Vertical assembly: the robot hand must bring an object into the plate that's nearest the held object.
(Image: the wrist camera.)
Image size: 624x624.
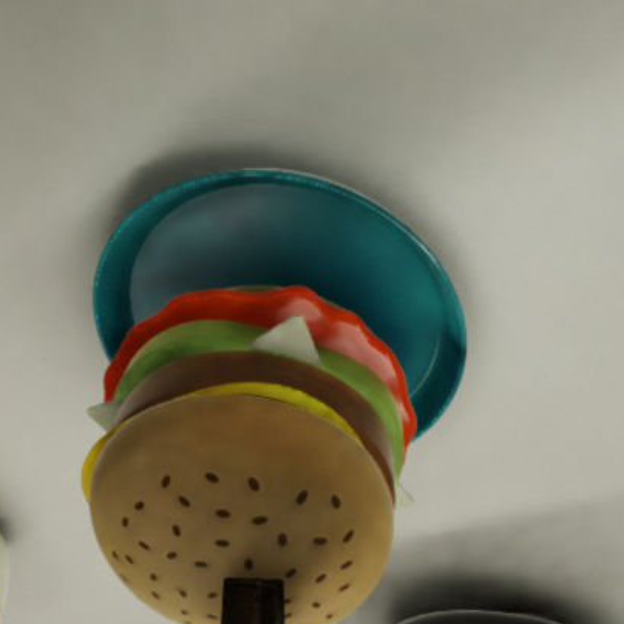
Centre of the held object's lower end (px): (267, 399)
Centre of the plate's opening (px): (272, 352)
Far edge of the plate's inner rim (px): (241, 460)
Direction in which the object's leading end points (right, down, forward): [0.10, -0.64, 0.76]
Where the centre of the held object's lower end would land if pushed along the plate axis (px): (273, 380)

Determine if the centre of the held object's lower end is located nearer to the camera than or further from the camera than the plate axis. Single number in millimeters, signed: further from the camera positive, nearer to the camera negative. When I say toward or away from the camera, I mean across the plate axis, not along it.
10.0

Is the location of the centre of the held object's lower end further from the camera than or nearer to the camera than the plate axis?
Further

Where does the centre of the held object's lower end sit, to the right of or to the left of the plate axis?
Right

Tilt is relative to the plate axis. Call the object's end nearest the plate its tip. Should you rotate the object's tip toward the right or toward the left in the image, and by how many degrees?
Toward the right, 3.3°

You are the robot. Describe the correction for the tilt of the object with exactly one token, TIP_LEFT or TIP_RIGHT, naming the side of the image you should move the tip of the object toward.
TIP_RIGHT

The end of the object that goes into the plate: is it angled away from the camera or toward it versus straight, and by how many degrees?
Away from the camera, 9.2°

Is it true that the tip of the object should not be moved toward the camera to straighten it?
No
